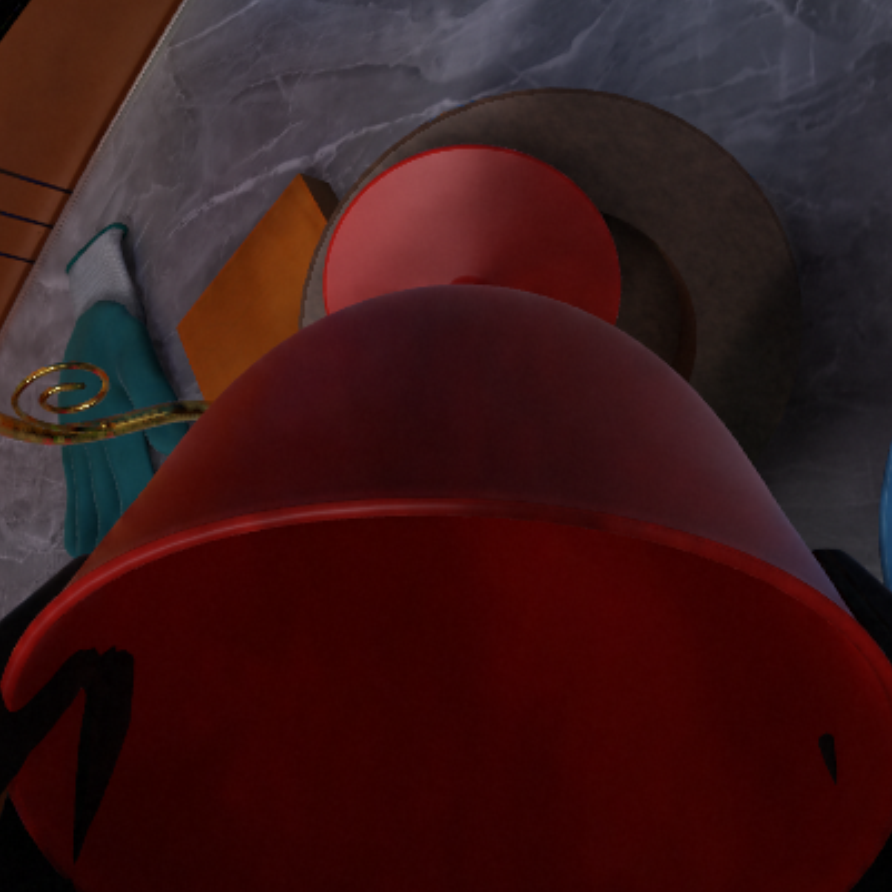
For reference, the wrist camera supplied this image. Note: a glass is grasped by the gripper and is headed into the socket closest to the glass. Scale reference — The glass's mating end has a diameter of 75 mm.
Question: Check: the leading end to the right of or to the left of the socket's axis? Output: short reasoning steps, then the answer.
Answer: Leading end at x=471, y=290, socket at x=556, y=347
Gap along the axis ≈ 14.8 mm
Pushed straight in, it lands at x=471, y=277
Its miss has a component of 85.2 px to the left
Scale that way ≈ 3.72 px/mm
Offset = 85.2 / 3.72 = 22.9 mm
Final answer: left
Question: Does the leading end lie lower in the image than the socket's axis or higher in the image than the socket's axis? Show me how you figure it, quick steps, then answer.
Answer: Leading end at x=471, y=290, socket at x=556, y=347
Gap along the axis ≈ 14.8 mm
Pushed straight in, it lands at x=471, y=277
Its miss has a component of 70.2 px toward the top of the picture
Scale that way ≈ 3.56 px/mm
Offset = 70.2 / 3.56 = 19.7 mm
Final answer: higher
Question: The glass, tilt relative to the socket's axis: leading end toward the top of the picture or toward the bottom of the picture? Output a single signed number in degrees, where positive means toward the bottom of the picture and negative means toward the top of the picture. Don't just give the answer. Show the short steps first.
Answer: Leading end at x=471, y=290
50 mm back along its center line: x=468, y=369
If it were straight, that would be at x=471, y=346
The difference has a component of 23.0 px toward the bottom of the picture
At about 4.76 px/mm, that's 23.0 / 4.76 = 4.8 mm
Its tail end leans asin(4.8 / 50) = 6° that way, so its leading end points toward the top of the picture
Final answer: -6
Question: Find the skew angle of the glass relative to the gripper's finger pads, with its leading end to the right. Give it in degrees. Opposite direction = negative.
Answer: 1
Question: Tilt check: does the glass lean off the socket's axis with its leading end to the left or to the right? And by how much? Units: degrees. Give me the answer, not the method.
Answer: 0°
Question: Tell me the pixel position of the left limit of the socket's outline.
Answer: x=412, y=347
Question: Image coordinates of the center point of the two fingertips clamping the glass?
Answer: x=458, y=612
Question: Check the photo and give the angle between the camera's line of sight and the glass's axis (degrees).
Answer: 19°
